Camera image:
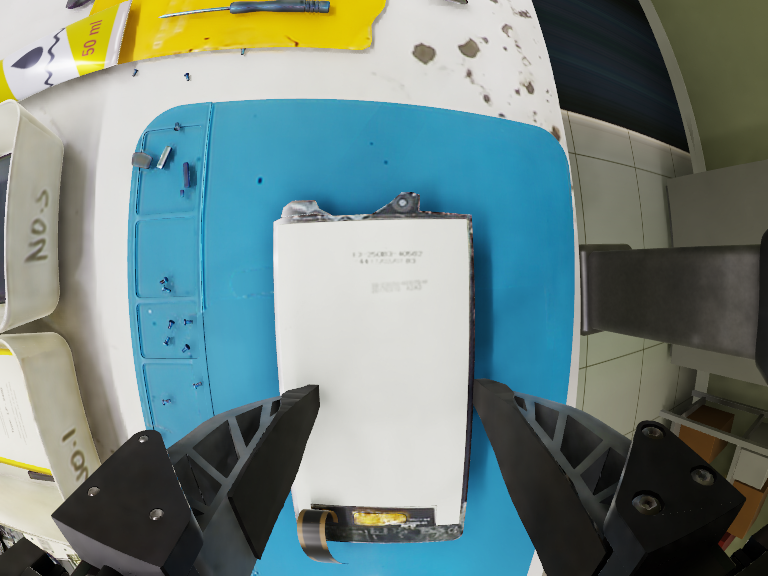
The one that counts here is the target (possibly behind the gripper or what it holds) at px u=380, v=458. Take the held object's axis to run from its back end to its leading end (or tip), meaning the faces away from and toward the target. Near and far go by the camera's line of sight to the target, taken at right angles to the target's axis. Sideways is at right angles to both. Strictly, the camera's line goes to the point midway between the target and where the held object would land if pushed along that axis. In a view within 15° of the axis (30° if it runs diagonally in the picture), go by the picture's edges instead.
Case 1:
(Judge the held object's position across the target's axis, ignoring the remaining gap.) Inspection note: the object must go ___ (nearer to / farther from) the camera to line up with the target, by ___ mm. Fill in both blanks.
Farther from, 28.6 mm
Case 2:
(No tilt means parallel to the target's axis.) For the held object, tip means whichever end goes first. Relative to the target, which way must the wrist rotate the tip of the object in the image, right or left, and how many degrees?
Left, 13 degrees
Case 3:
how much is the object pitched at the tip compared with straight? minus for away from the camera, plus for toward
-7°
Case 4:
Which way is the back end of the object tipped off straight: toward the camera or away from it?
The back end is tipped toward the camera.
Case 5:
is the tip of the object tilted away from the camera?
yes
